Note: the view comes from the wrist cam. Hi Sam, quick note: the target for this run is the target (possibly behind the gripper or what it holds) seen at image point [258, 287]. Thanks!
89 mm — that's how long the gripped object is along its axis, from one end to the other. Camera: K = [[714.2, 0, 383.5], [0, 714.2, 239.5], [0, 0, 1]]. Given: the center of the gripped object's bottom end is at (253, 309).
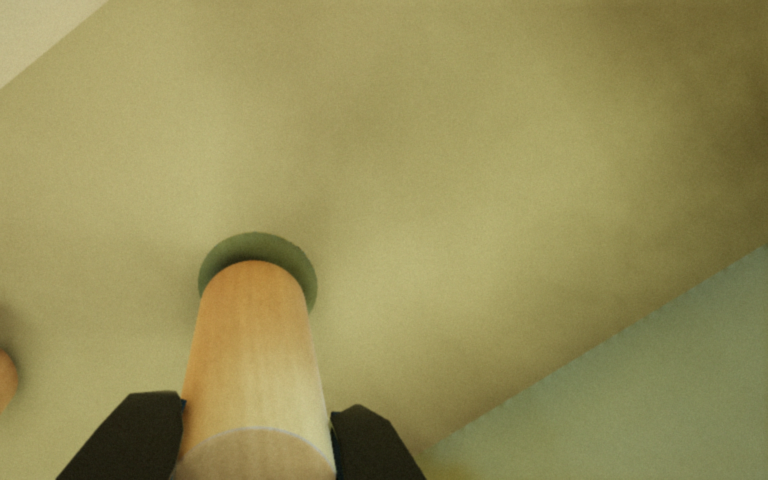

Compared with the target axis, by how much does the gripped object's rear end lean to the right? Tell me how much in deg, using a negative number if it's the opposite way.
5
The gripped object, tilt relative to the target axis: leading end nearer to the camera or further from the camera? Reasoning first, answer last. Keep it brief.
If it were straight, the gripped object would be seen about 29° from end-on
It's seen about 21° from end-on
Its rear end leans 29 - 21 = 8° nearer to the camera, so its leading end points further from the camera
=> further
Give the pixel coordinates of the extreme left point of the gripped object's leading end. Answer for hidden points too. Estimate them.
(201, 299)
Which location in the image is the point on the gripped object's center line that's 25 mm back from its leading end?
(253, 346)
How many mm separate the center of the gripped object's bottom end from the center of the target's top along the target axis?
6.7 mm
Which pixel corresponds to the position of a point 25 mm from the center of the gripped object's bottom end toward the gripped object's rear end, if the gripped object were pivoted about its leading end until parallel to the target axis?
(242, 358)
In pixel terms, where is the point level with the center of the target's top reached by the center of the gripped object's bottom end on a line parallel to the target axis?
(256, 298)
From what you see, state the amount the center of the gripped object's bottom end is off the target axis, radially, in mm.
3.6
